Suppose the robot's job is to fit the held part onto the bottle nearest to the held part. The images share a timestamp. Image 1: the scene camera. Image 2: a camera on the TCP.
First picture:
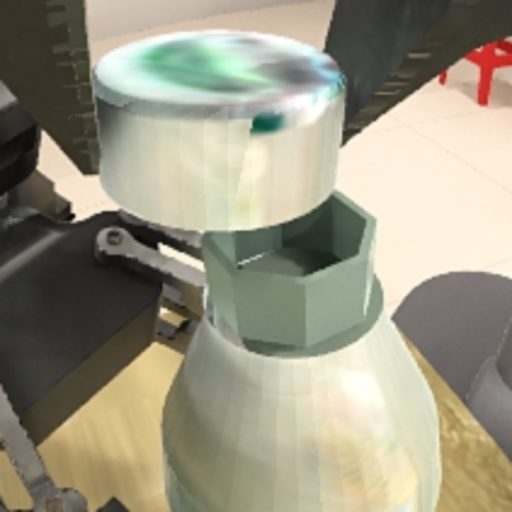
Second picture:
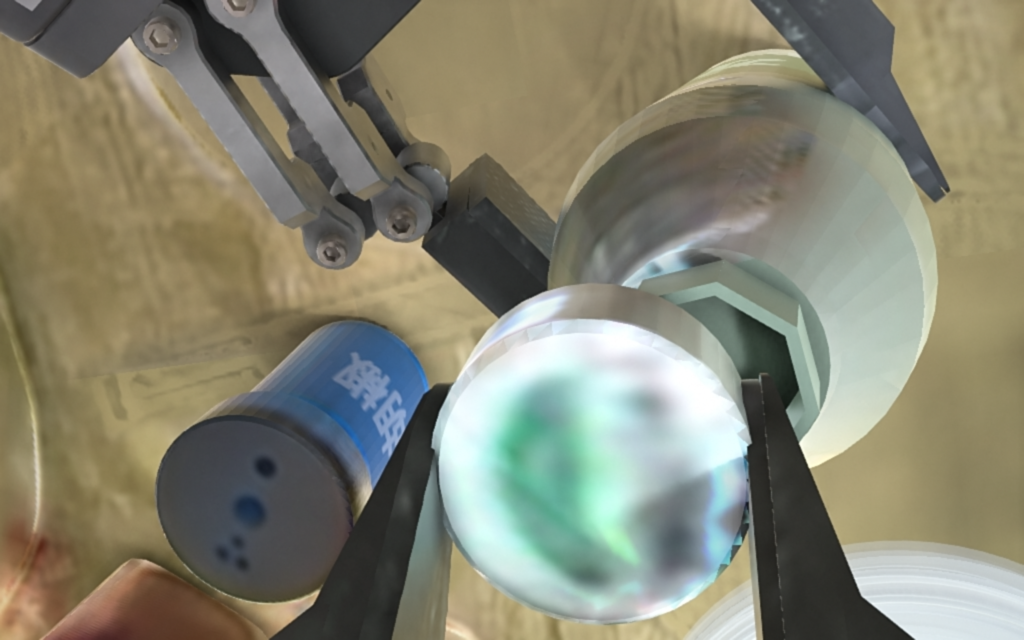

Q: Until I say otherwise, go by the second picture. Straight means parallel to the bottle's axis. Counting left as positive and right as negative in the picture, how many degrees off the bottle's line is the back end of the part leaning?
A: -6°
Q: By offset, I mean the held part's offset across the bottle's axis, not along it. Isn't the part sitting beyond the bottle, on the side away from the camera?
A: Yes
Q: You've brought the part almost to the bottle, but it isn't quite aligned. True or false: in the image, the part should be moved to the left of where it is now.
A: False
